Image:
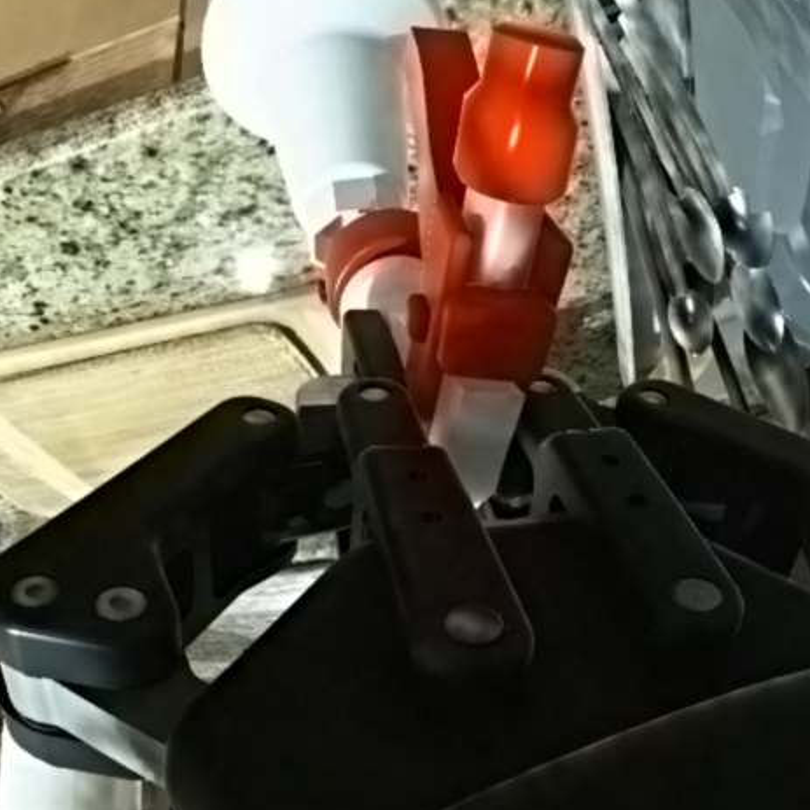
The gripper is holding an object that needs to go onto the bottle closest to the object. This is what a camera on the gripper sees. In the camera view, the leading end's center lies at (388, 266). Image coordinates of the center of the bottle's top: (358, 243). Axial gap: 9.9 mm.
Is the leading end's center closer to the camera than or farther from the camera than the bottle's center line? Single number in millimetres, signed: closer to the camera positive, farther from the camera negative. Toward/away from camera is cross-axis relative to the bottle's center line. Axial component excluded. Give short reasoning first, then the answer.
Leading end at (388, 266), bottle at (358, 243)
Gap along the axis ≈ 9.9 mm
Pushed straight on, it lands at (383, 238)
Its miss has a component of 1.2 px closer to the camera
Scale that way ≈ 2.53 px/mm
Offset = 1.2 / 2.53 = 0.5 mm
Final answer: 0.5

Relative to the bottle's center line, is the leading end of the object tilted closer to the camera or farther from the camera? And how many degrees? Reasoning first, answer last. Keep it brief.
If it were straight, the object would be seen about 51° from end-on
It's seen about 31° from end-on
Its tail end leans 51 - 31 = 20° closer to the camera, so its leading end points farther from the camera
Final answer: farther, 20 deg

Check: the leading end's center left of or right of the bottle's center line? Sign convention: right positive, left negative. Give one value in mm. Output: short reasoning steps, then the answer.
Leading end at (388, 266), bottle at (358, 243)
Gap along the axis ≈ 9.9 mm
Pushed straight on, it lands at (383, 238)
Its miss has a component of 26.1 px right
Scale that way ≈ 3.81 px/mm
Offset = 26.1 / 3.81 = 6.9 mm
Final answer: 6.9
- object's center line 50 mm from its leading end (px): (421, 391)
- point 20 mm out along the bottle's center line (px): (367, 304)
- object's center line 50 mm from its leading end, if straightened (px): (418, 442)
